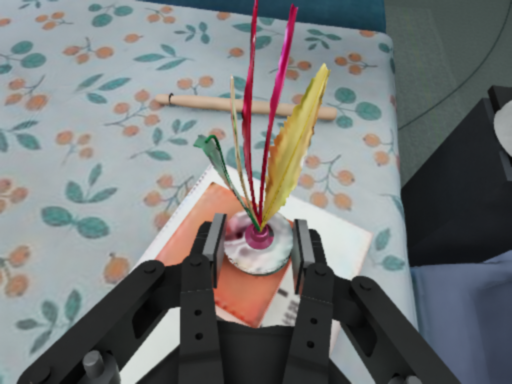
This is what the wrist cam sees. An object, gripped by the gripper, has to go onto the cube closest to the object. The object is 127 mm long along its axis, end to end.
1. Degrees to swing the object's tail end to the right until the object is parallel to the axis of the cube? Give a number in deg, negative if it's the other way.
-0.6
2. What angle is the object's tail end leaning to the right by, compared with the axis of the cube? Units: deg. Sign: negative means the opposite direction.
0.6
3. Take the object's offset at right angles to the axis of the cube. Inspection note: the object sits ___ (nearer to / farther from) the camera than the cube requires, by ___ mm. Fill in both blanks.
Nearer to, 2.2 mm
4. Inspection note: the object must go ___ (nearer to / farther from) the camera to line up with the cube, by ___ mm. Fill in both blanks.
Farther from, 2.2 mm
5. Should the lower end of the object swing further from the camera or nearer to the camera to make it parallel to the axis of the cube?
Further
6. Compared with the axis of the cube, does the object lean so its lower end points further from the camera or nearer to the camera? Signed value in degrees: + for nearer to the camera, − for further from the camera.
4.2
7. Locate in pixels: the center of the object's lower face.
(259, 244)
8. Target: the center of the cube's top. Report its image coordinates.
(231, 245)
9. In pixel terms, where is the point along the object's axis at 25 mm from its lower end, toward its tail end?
(261, 225)
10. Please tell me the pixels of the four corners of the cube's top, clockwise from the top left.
(212, 179), (307, 228), (256, 329), (149, 264)
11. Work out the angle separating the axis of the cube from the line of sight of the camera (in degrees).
19.6
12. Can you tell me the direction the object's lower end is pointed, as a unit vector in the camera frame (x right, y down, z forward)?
[-0.03, 0.56, 0.83]
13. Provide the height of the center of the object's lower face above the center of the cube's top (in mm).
6.3
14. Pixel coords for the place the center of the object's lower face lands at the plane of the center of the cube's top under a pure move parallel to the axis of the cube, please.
(259, 248)
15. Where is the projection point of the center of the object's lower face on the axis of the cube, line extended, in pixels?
(230, 241)
